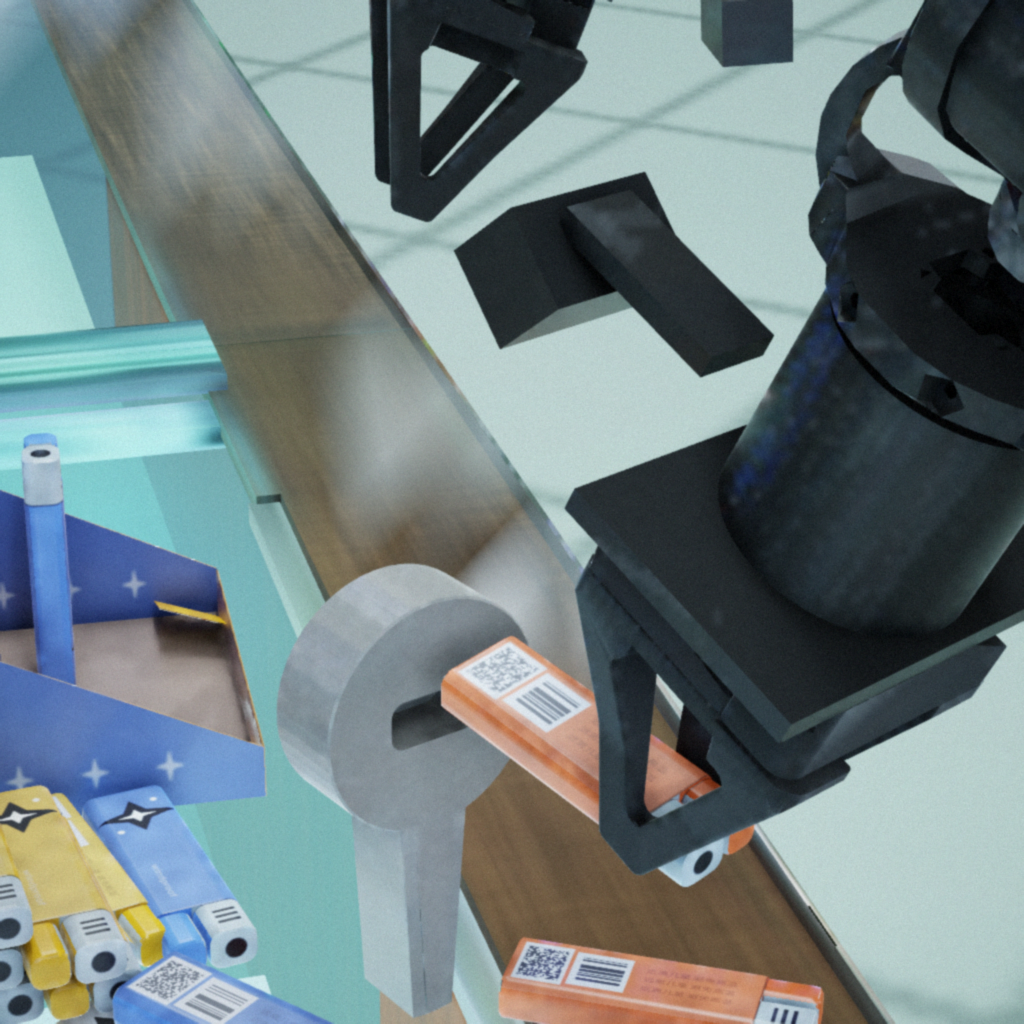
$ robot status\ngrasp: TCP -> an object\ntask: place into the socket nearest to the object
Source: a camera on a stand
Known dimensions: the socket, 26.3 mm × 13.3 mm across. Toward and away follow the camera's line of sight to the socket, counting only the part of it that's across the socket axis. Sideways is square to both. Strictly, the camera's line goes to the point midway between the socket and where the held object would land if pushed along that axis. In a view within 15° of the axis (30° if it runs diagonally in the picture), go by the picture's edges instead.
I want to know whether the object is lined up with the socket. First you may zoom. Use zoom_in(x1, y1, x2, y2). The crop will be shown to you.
zoom_in(290, 470, 720, 900)
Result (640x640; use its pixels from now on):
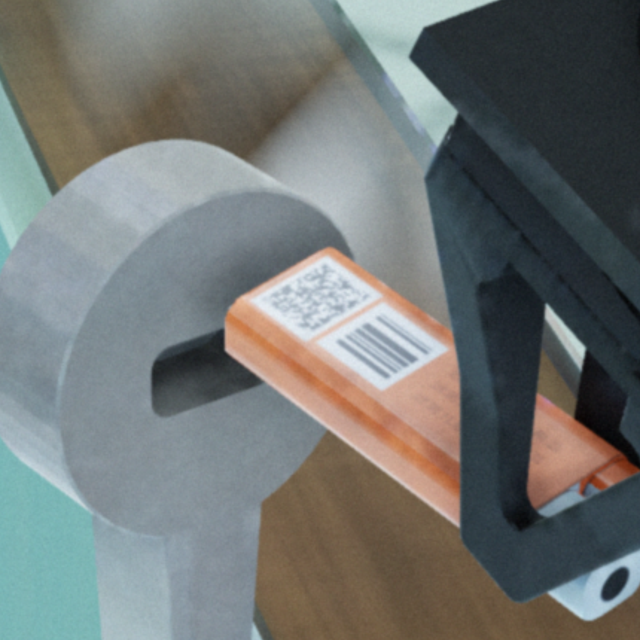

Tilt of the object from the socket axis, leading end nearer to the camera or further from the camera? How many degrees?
nearer, 11°

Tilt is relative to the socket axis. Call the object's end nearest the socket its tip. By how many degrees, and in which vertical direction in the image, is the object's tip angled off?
3° up

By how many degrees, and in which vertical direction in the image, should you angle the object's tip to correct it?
3° down

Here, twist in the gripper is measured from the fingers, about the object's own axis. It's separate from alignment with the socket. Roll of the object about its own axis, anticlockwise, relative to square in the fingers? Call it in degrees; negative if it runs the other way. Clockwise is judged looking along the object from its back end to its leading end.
+10

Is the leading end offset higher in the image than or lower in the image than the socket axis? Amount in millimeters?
higher, 15 mm

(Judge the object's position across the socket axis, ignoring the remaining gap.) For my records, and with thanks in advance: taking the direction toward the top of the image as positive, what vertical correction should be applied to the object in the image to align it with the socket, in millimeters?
-15 mm

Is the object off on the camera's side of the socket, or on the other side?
the camera's side

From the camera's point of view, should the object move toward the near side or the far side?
Toward the far side.

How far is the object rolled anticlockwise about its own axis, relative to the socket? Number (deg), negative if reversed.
+8

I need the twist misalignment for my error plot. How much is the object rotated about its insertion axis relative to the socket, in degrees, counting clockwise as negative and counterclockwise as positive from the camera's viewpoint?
8°
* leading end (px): (279, 299)
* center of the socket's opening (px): (215, 365)
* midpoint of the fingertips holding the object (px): (547, 532)
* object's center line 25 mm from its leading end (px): (384, 375)
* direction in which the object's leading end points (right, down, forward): [-0.68, -0.46, 0.58]
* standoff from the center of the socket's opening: 14 mm
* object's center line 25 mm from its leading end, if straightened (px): (373, 358)
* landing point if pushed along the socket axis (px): (230, 268)
